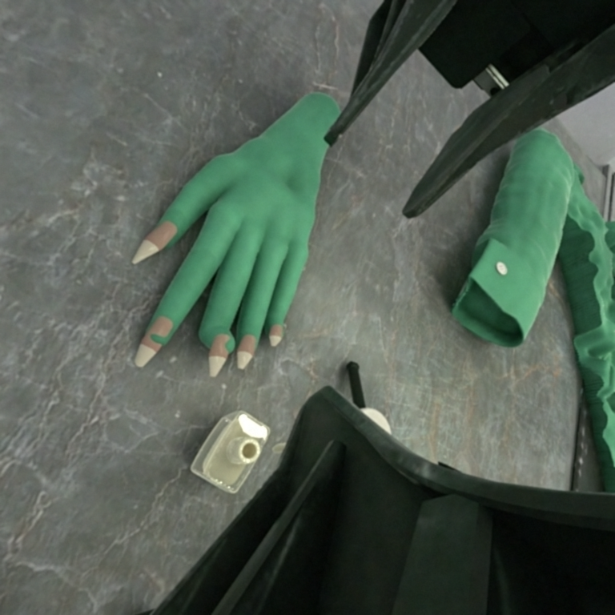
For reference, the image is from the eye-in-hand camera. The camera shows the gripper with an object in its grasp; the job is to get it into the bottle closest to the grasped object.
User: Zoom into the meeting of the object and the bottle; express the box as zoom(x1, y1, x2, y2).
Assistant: zoom(220, 400, 320, 500)
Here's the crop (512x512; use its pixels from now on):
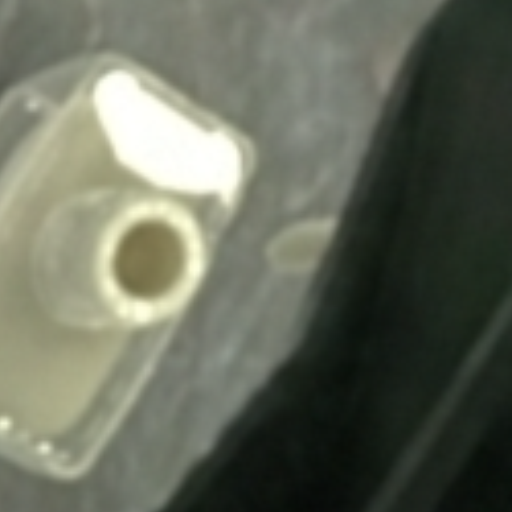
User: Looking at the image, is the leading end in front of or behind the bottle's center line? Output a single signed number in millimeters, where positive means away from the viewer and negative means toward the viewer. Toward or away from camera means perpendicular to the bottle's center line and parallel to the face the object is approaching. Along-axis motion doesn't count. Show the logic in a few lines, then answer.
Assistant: Leading end at (280, 249), bottle at (149, 259)
Gap along the axis ≈ 30.8 mm
Pushed straight in, it lands at (130, 251)
Its miss has a component of 18.7 px toward the viewer
Scale that way ≈ 10.4 px/mm
Offset = 18.7 / 10.4 = 1.8 mm
So: -1.8
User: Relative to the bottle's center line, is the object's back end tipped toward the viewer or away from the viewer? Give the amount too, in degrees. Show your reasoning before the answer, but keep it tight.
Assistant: Leading end at (280, 249)
10 mm back along its center line: (345, 240)
If it were straight, that would be at (339, 249)
The difference has a component of 6.5 px away from the viewer
At about 12.05 px/mm, that's 6.5 / 12.05 = 0.5 mm
Its back end leans asin(0.5 / 10) = 3° that way, so its leading end points toward the viewer
So: 3° away
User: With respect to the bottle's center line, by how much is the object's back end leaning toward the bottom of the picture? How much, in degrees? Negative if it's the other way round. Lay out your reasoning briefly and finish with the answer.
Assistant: Leading end at (280, 249)
10 mm back along its center line: (345, 240)
If it were straight, that would be at (339, 249)
The difference has a component of 8.4 px toward the top of the picture
At about 14.49 px/mm, that's 8.4 / 14.49 = 0.6 mm
Its back end leans asin(0.6 / 10) = 3° that way, so its leading end points toward the bottom of the picture
So: -3
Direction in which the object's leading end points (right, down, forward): [-0.55, 0.34, 0.77]
